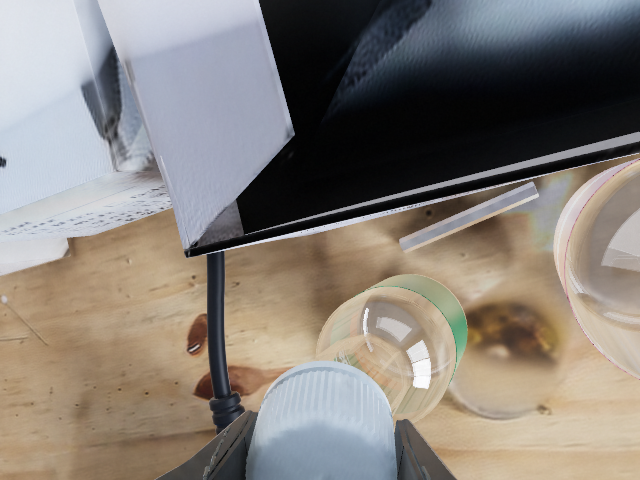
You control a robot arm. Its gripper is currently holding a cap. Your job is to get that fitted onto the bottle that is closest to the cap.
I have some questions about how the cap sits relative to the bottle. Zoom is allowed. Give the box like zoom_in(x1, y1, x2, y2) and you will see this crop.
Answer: zoom_in(220, 270, 430, 480)
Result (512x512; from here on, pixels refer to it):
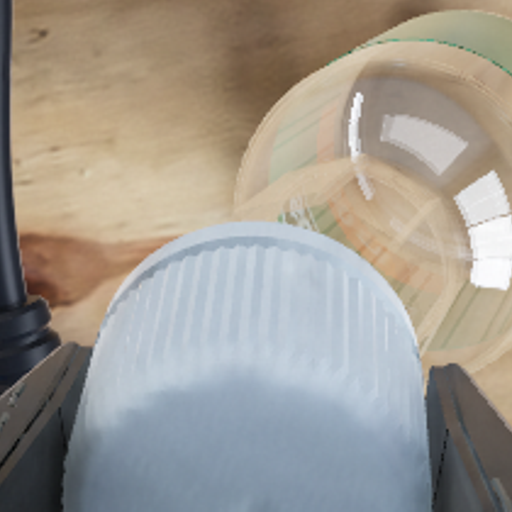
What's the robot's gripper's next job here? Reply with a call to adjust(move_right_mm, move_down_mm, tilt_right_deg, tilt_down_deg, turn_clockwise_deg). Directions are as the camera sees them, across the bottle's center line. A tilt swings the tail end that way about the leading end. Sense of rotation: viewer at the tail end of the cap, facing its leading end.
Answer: adjust(0.1, -0.4, -15, -11, 0)
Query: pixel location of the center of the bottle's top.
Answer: (306, 312)
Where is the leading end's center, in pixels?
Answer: (257, 368)
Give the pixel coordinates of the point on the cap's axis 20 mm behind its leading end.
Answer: (246, 496)
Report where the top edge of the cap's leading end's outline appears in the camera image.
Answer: (255, 220)
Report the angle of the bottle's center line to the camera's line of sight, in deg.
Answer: 24°
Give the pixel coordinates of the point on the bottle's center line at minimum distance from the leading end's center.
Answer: (258, 364)
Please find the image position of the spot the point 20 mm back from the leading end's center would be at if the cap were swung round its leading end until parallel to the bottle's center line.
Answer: (184, 450)
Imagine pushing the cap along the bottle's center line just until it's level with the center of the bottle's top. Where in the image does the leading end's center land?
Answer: (305, 315)
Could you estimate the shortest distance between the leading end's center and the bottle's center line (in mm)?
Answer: 0 mm
